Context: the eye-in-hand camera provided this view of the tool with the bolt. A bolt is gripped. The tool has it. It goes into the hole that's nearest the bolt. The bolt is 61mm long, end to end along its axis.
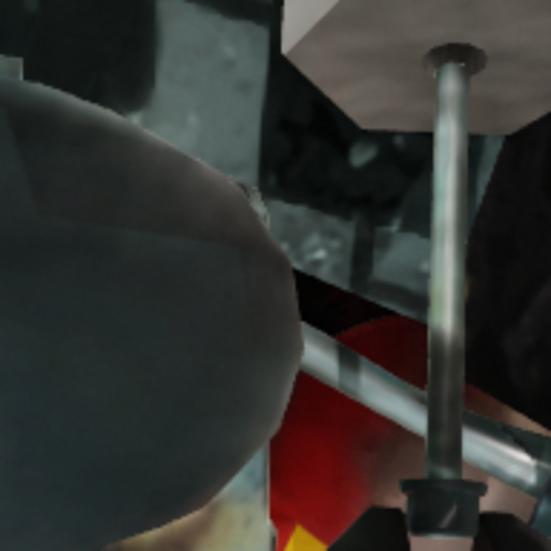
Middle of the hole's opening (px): (454, 61)
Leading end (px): (452, 69)
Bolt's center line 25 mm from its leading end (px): (448, 250)
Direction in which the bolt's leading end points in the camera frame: [0.05, -0.98, 0.19]
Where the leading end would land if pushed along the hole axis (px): (452, 60)
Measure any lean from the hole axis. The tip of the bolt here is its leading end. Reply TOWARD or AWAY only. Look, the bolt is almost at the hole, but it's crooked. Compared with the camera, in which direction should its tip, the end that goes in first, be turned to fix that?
TOWARD
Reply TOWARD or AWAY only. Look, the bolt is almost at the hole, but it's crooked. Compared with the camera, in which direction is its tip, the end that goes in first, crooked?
AWAY
